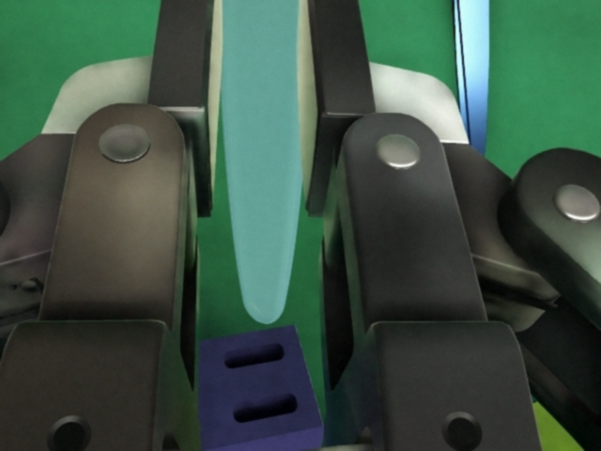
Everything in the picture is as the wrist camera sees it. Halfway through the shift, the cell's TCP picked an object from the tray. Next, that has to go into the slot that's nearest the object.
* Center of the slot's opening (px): (254, 355)
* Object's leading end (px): (263, 321)
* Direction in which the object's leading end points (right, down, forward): [-0.04, 0.84, 0.55]
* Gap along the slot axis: 13.5 mm
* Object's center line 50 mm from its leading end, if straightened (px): (262, 142)
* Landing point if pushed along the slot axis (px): (263, 354)
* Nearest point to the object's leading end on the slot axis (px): (253, 322)
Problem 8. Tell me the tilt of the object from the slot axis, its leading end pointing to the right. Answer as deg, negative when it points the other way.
-0.6
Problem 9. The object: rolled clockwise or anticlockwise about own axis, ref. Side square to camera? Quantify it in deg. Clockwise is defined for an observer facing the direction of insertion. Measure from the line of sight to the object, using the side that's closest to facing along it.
Clockwise, 25.6°
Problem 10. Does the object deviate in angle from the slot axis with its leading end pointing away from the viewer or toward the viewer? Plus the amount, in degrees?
Toward, 10.9°
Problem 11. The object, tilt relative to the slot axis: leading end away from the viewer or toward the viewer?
Toward
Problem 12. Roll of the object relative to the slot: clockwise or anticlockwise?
Clockwise
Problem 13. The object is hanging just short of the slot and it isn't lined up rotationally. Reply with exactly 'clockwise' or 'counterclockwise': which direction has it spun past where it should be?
clockwise
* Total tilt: 10.9°
